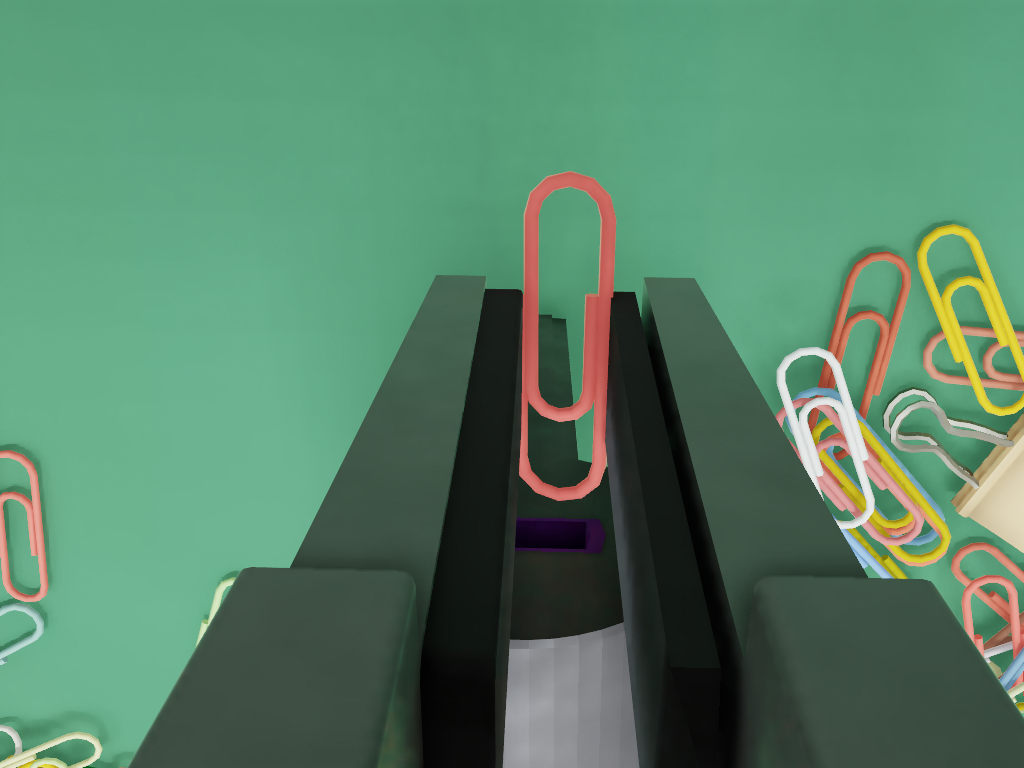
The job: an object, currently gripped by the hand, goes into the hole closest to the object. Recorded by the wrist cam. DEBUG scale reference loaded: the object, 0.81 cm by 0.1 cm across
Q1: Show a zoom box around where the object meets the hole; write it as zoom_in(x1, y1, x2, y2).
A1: zoom_in(300, 130, 750, 580)
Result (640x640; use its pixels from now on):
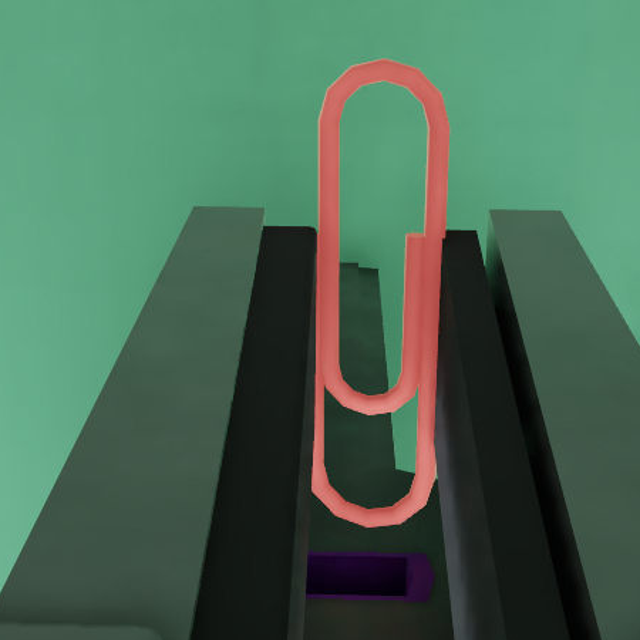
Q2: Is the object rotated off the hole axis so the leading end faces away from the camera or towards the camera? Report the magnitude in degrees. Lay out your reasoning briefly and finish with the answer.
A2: If it were straight, the object would be seen about 59° from end-on
It's seen about 64° from end-on
Its rear end leans 64 - 59 = 5° away from the camera, so its leading end points towards the camera
Answer: Towards, 5°
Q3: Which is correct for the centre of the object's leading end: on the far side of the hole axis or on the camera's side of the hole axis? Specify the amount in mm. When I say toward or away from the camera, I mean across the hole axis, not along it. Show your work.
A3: Leading end at [368, 527], hole at [320, 574]
Gap along the axis ≈ 3.4 mm
Pushed straight in, it lands at [367, 575]
Its miss has a component of 1.0 px towards the camera
Scale that way ≈ 9.05 px/mm
Offset = 1.0 / 9.05 = 0.1 mm
Answer: Camera's side, 0.1 mm
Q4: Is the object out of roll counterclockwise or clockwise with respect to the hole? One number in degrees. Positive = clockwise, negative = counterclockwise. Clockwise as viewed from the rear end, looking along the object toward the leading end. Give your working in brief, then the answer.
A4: Across its leading end, its midline runs from [320, 522] to [416, 533]
Matched to the hole, that would run from [319, 526] to [417, 529]
So it's rolled about 12° clockwise
Answer: 12
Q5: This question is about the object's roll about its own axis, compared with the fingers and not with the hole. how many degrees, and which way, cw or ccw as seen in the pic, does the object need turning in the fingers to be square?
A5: 13° ccw
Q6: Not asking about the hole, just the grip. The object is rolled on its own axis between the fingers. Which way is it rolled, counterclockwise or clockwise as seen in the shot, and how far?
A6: Clockwise, 13°
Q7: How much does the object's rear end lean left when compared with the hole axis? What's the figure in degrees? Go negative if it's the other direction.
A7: -1
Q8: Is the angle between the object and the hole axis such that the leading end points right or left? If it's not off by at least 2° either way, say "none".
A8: none
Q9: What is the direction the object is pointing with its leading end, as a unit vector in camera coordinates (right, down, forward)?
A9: [0.00, 0.95, 0.32]
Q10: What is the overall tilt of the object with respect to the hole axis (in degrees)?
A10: 6°
